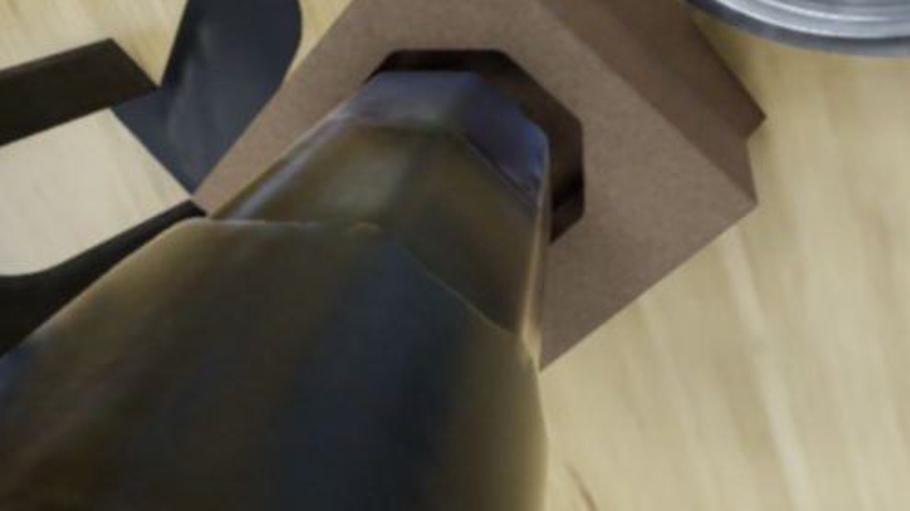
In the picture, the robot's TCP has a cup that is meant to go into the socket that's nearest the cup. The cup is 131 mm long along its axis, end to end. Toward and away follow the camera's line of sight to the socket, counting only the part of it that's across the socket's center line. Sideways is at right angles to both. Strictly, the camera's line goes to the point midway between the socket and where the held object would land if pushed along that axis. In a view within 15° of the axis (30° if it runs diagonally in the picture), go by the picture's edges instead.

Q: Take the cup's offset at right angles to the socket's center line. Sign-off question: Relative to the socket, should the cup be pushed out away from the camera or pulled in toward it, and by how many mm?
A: In toward the camera, 2.4 mm
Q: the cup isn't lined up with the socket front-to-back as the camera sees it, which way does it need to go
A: forward, toward the camera
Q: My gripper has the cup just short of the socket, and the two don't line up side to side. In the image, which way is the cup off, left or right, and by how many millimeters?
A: Left, 3.3 mm
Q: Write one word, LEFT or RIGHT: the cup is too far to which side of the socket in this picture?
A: LEFT
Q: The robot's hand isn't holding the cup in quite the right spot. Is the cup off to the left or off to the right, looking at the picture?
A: It's off to the left.
